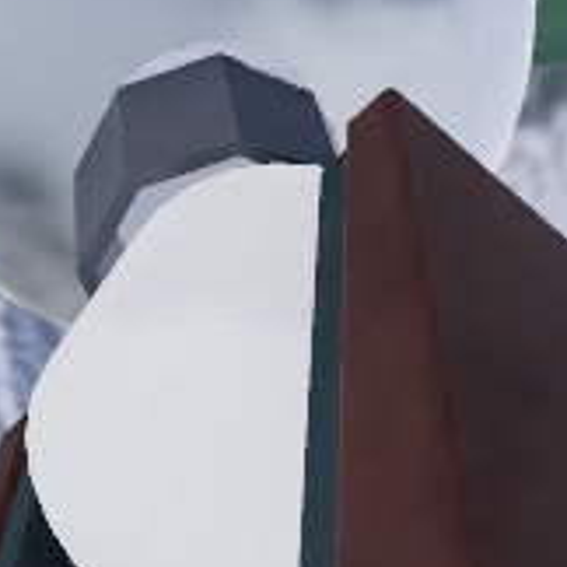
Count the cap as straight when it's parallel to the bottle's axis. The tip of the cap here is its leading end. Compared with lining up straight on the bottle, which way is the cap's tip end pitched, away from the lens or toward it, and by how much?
Away from the lens, 7°
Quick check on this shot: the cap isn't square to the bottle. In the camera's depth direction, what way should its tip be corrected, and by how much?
Toward the camera, 7°
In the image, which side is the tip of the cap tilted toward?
Right
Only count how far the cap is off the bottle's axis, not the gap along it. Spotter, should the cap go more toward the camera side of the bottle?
Yes
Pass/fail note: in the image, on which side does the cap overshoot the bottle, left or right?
Right
